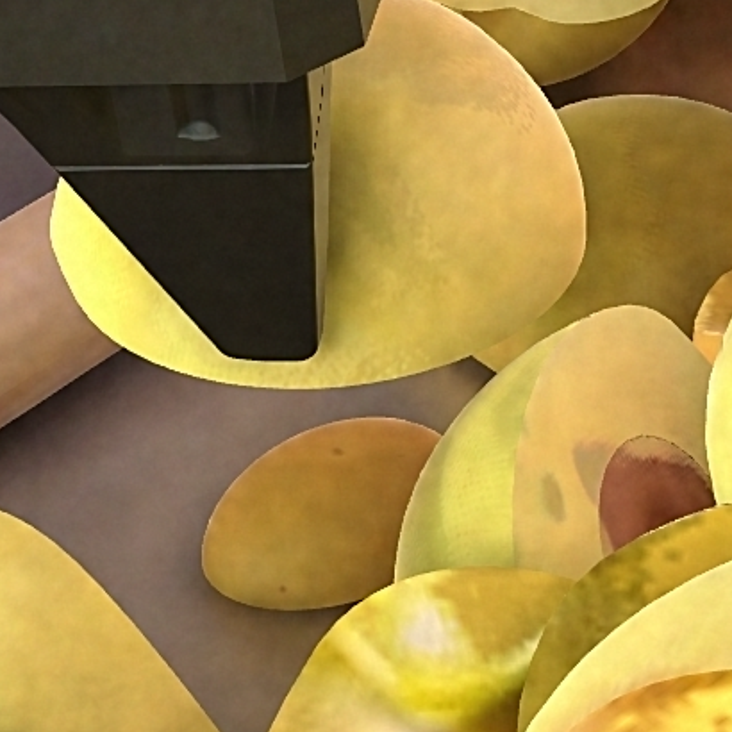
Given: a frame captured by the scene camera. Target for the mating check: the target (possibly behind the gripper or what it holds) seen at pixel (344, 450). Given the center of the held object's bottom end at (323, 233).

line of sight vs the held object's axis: 56°
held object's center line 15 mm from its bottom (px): (334, 130)
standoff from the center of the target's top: 32.4 mm

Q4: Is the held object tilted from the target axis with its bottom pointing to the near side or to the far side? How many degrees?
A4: 4° to the far side

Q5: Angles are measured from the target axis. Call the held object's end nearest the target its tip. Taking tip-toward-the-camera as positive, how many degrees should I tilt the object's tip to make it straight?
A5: 4 degrees
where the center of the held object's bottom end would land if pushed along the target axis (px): (320, 452)

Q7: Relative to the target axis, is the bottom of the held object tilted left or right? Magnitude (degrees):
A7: 4° left

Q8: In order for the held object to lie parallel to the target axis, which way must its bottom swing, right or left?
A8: right

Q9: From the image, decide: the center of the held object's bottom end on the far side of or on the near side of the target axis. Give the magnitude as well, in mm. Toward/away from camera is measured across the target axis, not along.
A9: 0.5 mm to the near side
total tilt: 5°
